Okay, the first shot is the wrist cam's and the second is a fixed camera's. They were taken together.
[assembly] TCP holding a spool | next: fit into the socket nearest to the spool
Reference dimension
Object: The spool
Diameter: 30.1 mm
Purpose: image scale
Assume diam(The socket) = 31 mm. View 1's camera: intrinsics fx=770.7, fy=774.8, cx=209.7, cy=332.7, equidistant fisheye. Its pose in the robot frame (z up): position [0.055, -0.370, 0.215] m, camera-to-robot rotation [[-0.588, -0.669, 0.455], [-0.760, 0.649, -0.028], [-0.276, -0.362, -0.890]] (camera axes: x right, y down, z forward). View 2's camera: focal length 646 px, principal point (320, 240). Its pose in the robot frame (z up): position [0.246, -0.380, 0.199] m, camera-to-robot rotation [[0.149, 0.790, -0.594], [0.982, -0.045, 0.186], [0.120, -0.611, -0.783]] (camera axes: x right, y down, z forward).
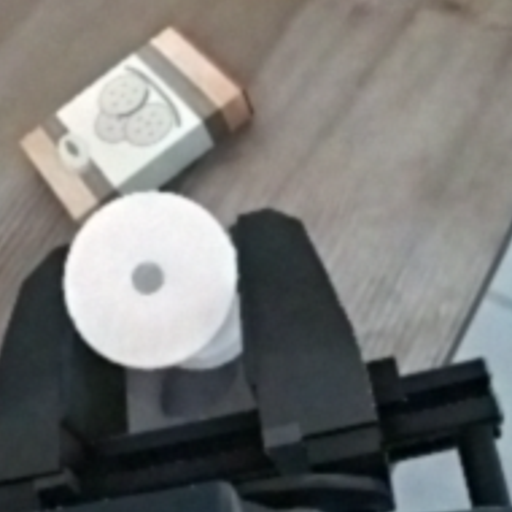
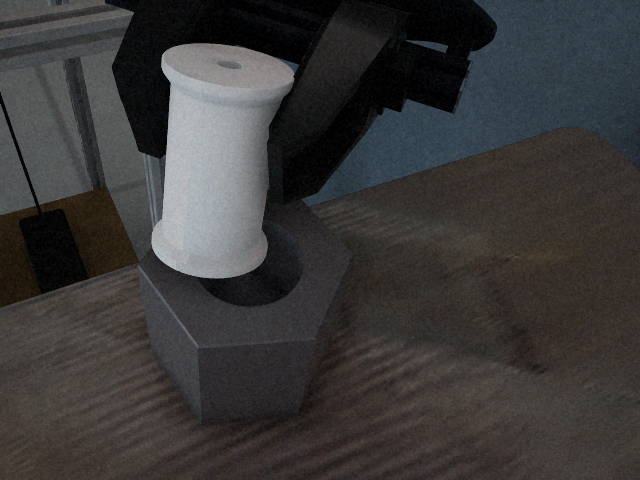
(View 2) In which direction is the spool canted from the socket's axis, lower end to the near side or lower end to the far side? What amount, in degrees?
Near side, 20 degrees
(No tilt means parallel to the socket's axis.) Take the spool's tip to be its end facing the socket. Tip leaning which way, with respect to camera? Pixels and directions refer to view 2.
Toward the camera.
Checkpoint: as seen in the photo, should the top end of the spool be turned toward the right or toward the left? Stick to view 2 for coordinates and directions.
left
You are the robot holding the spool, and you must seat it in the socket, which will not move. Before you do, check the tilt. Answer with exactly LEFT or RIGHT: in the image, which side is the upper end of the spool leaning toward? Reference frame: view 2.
RIGHT
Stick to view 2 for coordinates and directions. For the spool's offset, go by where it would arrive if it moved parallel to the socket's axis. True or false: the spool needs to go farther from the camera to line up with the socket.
True
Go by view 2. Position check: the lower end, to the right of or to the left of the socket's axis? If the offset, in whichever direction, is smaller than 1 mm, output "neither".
Left
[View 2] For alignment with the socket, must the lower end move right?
Yes
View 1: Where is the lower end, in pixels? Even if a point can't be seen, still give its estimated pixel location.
(197, 303)
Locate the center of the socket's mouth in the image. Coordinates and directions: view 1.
(180, 354)
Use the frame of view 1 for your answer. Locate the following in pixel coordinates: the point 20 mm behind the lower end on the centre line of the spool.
(181, 295)
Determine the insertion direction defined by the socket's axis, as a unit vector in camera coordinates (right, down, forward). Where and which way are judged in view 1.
[0.28, 0.36, 0.89]
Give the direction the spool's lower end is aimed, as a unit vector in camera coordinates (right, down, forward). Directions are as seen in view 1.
[0.16, 0.04, 0.99]
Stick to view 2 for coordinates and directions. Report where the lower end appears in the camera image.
(210, 245)
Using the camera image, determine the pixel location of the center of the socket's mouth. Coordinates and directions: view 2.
(249, 259)
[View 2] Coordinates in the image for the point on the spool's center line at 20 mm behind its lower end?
(217, 178)
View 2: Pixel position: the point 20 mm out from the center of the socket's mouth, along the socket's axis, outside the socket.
(252, 213)
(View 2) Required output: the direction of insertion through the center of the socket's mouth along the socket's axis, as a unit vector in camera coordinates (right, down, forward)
[-0.12, 0.61, 0.78]
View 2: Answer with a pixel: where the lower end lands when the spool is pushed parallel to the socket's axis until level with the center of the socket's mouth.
(210, 267)
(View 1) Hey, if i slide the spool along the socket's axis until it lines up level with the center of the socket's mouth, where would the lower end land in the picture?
(209, 319)
